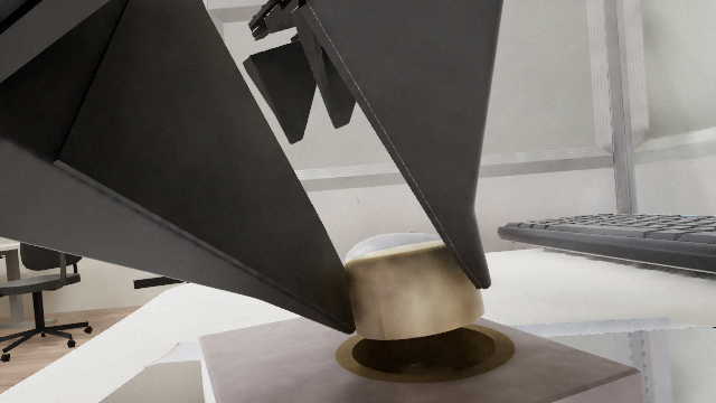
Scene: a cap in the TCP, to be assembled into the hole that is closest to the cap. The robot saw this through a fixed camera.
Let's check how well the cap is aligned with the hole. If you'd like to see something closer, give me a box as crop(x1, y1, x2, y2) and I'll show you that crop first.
crop(310, 123, 590, 403)
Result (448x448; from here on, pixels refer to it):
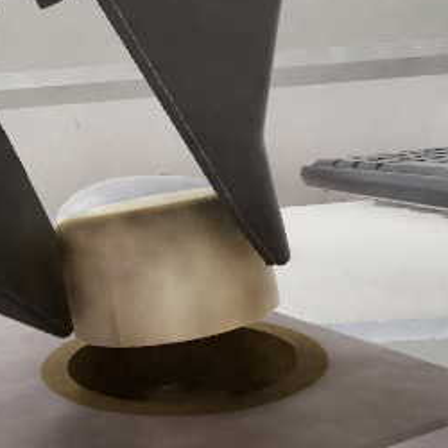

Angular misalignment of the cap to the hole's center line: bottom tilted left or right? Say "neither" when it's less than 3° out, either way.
Right

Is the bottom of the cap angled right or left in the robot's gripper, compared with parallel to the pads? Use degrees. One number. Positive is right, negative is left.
-11

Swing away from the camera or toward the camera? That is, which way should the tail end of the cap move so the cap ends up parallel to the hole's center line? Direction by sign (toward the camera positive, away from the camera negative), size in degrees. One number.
3

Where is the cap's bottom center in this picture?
(175, 316)

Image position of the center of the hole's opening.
(180, 357)

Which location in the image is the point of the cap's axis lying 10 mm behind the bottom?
(162, 247)

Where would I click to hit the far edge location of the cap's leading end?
(174, 296)

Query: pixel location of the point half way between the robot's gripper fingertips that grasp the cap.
(158, 264)

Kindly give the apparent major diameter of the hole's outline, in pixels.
232

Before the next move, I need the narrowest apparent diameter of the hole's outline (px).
79

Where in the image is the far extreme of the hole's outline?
(177, 323)

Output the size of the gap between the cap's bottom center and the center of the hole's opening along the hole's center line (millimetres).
6.2

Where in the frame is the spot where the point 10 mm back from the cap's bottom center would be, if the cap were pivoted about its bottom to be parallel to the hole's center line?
(169, 247)

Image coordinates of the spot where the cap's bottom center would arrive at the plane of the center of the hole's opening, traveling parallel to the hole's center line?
(179, 358)
